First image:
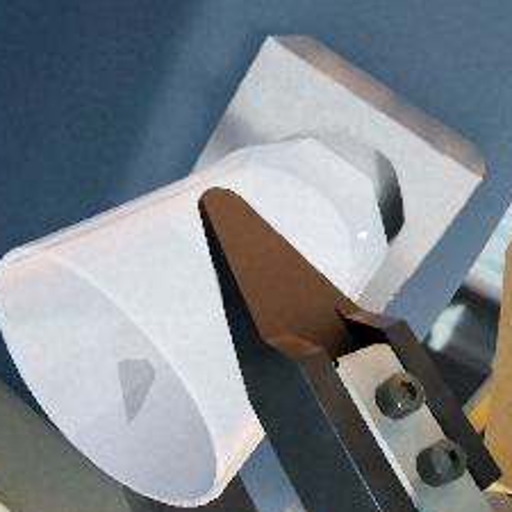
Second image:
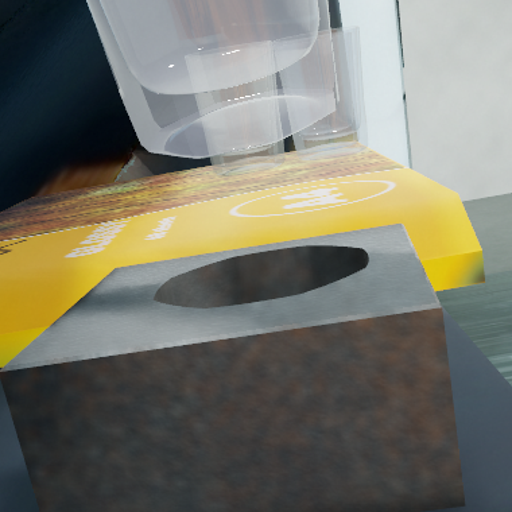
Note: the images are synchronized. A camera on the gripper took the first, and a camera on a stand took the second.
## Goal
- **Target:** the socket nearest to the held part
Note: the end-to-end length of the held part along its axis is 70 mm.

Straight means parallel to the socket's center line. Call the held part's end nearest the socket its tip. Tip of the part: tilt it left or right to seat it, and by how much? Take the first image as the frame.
Left by 9.3°
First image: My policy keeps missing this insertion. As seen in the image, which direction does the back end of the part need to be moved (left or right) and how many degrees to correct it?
Right, 9.3 degrees
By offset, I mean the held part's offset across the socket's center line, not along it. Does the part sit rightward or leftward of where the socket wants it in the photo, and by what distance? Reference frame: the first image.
Rightward, 4.9 mm
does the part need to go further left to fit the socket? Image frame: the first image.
yes
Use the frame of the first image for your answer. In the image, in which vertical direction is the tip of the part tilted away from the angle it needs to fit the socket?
Up
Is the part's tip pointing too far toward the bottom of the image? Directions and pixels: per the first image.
No
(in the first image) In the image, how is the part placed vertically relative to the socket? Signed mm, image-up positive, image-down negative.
+6.0 mm
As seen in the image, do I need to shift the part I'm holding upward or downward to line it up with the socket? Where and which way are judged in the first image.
downward
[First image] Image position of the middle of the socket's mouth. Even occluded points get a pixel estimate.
[326, 204]
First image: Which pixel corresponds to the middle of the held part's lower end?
[308, 216]
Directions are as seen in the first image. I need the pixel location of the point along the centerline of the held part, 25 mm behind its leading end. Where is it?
[249, 266]
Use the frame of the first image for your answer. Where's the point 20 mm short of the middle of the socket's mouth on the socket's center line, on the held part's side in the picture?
[302, 225]
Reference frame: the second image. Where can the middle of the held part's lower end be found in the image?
[244, 123]
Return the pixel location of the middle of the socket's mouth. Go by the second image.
[262, 273]
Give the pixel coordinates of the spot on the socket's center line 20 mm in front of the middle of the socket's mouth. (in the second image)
[244, 178]
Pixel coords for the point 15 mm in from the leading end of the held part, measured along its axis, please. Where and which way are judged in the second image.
[225, 50]
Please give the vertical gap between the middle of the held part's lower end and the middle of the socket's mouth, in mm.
30.1
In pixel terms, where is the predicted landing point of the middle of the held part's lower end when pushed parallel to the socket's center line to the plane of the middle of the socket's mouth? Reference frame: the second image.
[270, 264]
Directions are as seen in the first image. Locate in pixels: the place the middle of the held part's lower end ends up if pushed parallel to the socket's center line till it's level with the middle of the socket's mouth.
[343, 185]
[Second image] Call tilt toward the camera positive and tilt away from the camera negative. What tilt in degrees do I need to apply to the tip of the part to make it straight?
+13.0°
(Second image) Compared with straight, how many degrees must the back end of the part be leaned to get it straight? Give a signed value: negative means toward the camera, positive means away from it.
+13.0°
